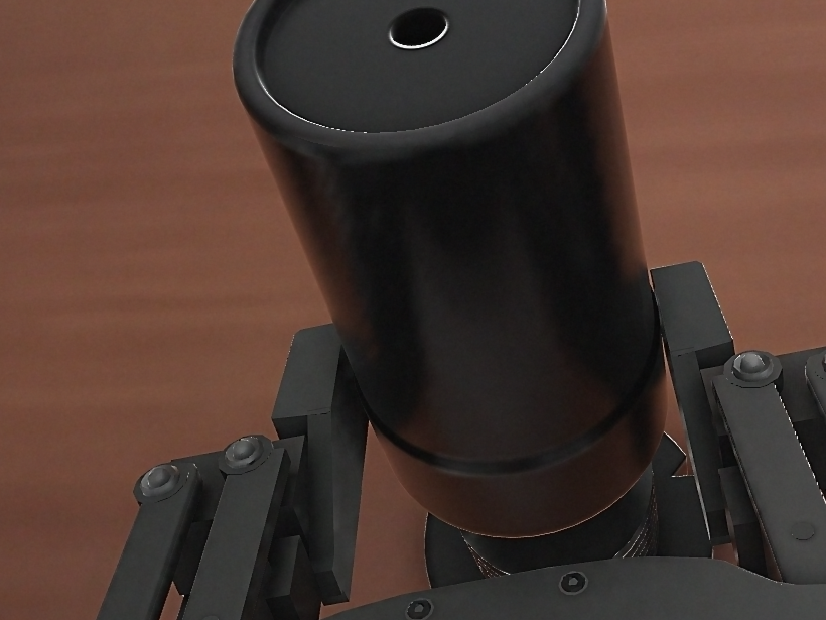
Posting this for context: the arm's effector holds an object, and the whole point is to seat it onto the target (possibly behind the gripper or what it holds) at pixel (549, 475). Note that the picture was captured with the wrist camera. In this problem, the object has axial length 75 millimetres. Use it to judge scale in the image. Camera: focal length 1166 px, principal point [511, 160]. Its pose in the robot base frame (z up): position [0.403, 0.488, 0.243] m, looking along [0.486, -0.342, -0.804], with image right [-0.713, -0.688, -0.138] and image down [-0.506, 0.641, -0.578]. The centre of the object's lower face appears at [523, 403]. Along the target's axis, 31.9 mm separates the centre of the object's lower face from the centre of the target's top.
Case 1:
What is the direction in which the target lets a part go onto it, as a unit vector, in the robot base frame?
[0.00, 0.00, -1.00]

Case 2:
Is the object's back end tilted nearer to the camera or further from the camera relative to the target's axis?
Further

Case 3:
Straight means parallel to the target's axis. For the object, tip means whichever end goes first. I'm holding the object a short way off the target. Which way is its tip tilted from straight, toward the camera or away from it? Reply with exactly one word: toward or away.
toward

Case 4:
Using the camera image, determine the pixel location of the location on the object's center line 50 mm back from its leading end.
[459, 176]

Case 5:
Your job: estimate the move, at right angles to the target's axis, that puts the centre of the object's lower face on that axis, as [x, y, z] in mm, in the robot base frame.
[0.4, -0.7, 0.0]

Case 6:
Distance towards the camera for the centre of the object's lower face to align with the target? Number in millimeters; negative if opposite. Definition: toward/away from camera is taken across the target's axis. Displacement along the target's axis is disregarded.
-0.7

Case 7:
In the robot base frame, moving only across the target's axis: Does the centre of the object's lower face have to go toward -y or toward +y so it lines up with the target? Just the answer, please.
-y

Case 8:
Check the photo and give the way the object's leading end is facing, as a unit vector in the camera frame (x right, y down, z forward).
[0.16, 0.69, 0.71]

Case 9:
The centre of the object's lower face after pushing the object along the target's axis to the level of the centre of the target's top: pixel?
[547, 479]

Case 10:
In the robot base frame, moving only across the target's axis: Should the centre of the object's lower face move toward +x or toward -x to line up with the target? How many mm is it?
+x, 0.4 mm

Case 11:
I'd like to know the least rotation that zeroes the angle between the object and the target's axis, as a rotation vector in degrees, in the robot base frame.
[-5, -7, 0]

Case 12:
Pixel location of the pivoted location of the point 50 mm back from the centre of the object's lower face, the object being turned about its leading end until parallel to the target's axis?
[467, 225]

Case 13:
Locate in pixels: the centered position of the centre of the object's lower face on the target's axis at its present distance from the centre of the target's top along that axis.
[525, 398]
